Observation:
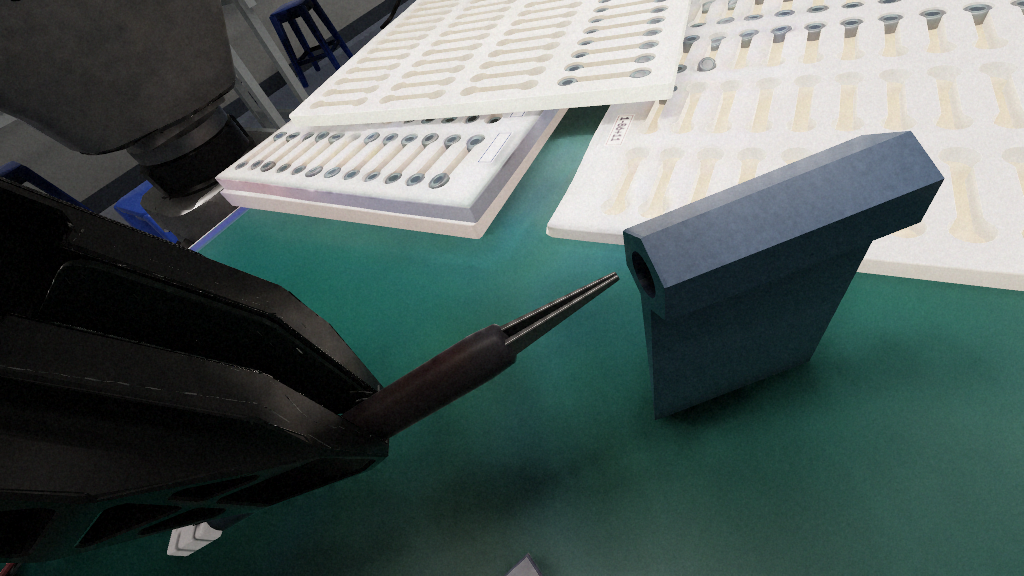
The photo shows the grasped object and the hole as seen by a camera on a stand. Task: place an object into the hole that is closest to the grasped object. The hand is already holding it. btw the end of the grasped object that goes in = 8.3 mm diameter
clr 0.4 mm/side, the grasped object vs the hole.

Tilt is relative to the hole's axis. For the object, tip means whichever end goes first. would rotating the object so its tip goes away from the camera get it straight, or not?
yes
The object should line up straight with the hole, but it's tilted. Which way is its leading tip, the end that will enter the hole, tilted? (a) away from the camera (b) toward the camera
b
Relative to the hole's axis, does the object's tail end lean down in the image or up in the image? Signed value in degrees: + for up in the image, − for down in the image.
-9
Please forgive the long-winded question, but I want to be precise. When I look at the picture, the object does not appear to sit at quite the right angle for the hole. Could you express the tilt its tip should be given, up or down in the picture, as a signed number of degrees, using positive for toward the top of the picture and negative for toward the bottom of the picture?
-9°
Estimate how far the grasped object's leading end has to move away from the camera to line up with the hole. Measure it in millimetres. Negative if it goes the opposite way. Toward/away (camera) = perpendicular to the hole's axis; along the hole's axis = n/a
6
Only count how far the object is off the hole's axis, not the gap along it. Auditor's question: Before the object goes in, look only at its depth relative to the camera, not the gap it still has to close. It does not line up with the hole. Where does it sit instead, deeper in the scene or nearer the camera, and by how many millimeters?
Nearer the camera, 6 mm
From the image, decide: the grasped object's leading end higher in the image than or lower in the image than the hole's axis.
higher
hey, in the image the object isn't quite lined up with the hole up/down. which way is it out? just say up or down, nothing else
up
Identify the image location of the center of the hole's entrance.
[643, 274]
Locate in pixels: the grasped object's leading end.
[617, 275]
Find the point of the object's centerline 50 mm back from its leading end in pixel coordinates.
[387, 412]
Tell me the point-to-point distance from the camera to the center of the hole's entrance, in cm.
8.1 cm
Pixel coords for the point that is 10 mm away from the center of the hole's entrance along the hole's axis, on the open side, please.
[591, 295]
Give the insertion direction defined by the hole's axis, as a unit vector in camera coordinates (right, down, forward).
[0.93, -0.37, -0.03]
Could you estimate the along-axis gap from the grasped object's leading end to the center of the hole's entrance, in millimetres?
6 mm
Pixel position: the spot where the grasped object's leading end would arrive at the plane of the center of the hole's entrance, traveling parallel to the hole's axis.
[648, 263]
